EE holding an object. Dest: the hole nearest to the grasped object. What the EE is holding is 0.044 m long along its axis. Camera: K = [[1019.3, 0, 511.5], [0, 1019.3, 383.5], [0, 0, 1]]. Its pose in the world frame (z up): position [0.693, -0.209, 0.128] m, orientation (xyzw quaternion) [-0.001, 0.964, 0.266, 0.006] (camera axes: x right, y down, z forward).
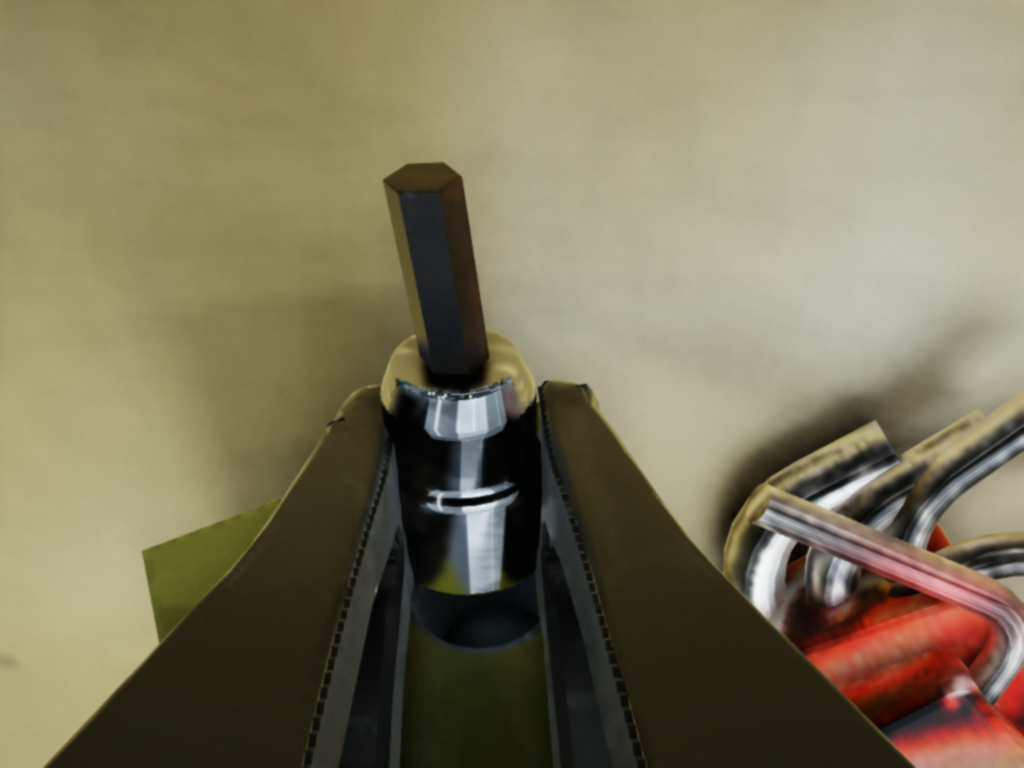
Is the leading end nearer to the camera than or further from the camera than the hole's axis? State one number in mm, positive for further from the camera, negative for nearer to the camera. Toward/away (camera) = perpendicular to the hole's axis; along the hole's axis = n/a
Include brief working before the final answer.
Leading end at [470, 545], hole at [479, 581]
Gap along the axis ≈ 10.0 mm
Pushed straight in, it lands at [481, 581]
Its miss has a component of 0.9 px nearer to the camera
Scale that way ≈ 8.22 px/mm
Offset = 0.9 / 8.22 = 0.1 mm
=> -0.1

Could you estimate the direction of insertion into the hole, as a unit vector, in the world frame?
[-0.08, 0.90, -0.44]

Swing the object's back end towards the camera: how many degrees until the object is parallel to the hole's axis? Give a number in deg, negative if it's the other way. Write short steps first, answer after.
If it were straight, the object would be seen about 25° from end-on
It's seen about 40° from end-on
Its back end leans 40 - 25 = 15° further from the camera, so its leading end points nearer to the camera
=> 15

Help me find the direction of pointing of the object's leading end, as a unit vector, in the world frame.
[-0.04, 0.98, -0.18]

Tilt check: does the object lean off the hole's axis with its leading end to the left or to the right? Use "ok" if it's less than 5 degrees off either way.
left

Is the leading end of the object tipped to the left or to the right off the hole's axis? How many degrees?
7 degrees left

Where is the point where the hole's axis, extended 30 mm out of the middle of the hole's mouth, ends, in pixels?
[439, 451]

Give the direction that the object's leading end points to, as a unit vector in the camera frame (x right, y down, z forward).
[0.05, 0.75, 0.66]

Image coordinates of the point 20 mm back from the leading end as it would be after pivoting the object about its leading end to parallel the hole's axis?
[442, 452]
